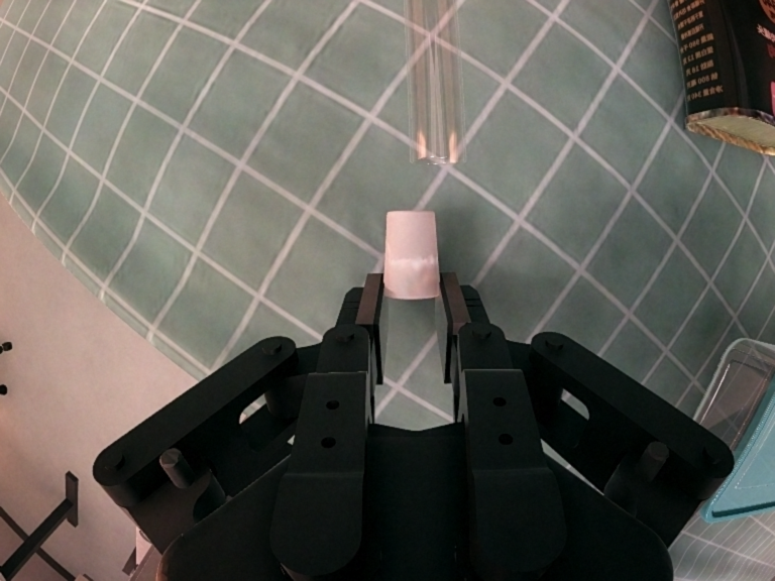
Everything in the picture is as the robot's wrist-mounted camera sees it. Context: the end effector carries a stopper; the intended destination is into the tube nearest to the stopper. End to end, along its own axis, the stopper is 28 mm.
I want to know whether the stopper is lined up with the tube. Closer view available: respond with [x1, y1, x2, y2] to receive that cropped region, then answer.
[290, 120, 510, 340]
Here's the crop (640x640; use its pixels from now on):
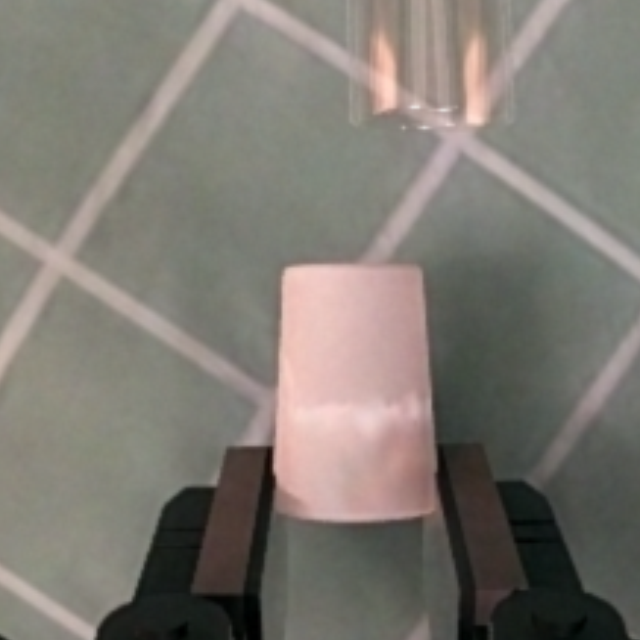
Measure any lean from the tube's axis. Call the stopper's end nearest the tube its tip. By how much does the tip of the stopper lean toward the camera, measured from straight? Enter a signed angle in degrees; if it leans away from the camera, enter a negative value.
-4°
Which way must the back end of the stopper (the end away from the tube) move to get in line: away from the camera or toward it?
Away from the camera
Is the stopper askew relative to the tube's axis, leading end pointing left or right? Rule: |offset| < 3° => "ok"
ok
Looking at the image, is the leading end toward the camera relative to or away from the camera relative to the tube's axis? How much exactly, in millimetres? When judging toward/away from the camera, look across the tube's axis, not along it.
Hard to tell from this view: probably between 14.0 mm toward and 1.0 mm toward. A closer look or another angle would help.
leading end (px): (352, 266)
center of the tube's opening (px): (432, 122)
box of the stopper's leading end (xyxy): [282, 262, 421, 269]
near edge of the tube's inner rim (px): (435, 113)
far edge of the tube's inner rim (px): (430, 130)
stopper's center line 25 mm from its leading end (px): (355, 481)
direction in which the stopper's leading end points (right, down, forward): [-0.02, -0.99, -0.17]
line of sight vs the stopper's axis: 87°
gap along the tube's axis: 17.3 mm
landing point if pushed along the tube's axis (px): (348, 116)
